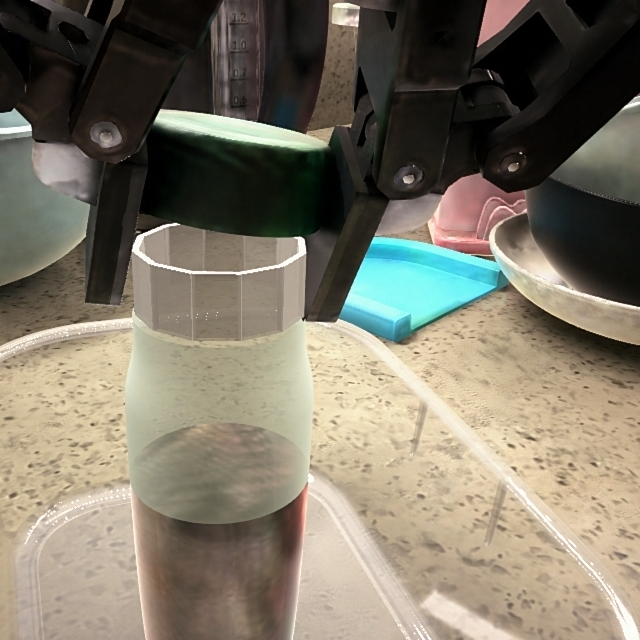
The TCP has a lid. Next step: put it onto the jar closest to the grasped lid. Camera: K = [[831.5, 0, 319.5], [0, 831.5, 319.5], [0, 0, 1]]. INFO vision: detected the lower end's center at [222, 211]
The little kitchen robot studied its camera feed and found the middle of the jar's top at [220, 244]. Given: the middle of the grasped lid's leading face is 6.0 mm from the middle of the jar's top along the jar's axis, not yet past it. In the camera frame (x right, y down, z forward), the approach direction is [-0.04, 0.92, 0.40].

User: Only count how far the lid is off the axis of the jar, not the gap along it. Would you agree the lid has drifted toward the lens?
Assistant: No
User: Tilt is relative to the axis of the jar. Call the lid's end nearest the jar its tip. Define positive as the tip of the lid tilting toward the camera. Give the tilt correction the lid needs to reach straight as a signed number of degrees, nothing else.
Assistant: -4
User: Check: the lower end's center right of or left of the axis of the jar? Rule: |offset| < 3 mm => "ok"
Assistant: ok
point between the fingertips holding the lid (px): [211, 287]
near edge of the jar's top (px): [220, 274]
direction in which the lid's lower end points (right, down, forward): [-0.18, 0.93, 0.31]
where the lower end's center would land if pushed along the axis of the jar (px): [222, 239]
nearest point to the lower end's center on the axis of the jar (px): [220, 216]
